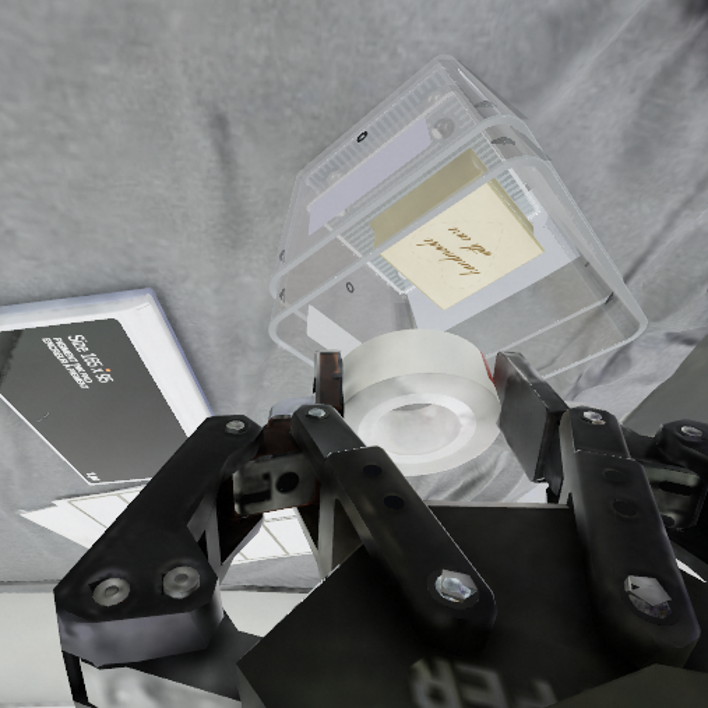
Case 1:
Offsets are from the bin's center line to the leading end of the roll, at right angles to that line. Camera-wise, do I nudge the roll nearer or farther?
nearer
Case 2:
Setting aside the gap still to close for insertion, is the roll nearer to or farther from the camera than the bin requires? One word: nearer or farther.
farther
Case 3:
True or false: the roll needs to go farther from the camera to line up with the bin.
False
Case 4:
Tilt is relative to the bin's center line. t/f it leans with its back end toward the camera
true
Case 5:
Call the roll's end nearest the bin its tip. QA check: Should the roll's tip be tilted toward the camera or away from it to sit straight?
The tip should be tilted 6° toward the camera.
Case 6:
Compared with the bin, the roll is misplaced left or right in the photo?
Left
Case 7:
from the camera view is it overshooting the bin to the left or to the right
to the left
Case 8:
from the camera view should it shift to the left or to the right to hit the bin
to the right
